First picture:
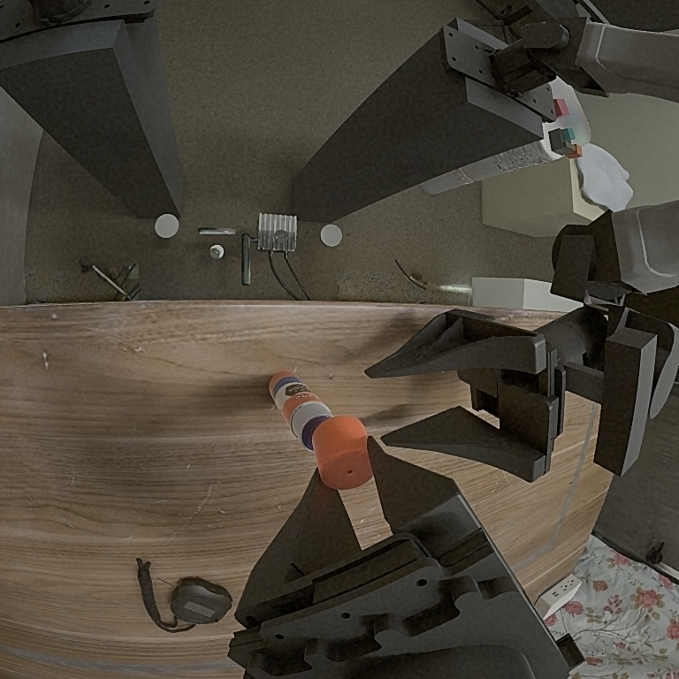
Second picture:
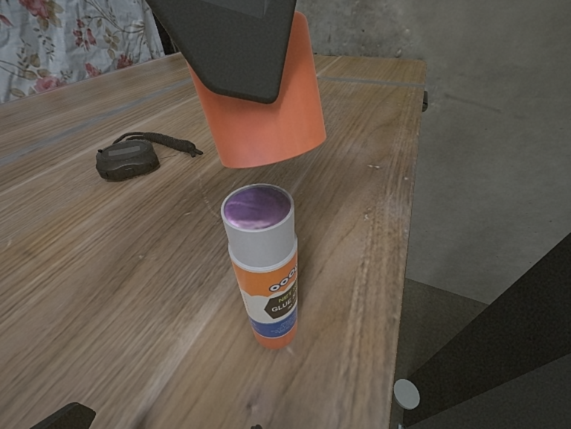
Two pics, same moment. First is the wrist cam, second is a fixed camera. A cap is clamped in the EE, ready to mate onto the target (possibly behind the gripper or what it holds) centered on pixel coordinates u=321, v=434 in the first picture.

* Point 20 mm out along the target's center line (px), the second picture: (249, 150)
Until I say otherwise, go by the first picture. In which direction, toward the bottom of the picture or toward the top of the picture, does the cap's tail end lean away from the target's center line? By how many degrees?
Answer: Down, 16°
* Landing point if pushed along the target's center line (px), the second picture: (278, 214)
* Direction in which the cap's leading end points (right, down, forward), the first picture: [-0.20, -0.42, 0.89]
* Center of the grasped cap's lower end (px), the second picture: (273, 148)
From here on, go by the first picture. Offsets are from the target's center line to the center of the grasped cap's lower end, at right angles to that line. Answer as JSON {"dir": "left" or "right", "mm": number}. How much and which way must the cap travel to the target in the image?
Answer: {"dir": "left", "mm": 2.0}
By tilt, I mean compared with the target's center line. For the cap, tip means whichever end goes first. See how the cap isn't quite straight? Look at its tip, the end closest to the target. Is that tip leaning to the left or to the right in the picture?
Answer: Right
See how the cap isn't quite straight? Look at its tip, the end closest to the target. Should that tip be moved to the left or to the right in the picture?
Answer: Left
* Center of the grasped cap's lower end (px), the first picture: (338, 436)
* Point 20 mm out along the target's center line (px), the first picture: (333, 449)
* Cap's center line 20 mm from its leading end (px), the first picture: (347, 464)
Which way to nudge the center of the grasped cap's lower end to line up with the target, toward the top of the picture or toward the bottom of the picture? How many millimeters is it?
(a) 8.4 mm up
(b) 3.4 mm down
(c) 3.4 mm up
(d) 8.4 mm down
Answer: d
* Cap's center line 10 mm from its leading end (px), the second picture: (262, 106)
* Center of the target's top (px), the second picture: (257, 204)
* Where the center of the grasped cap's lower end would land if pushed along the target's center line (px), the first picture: (324, 420)
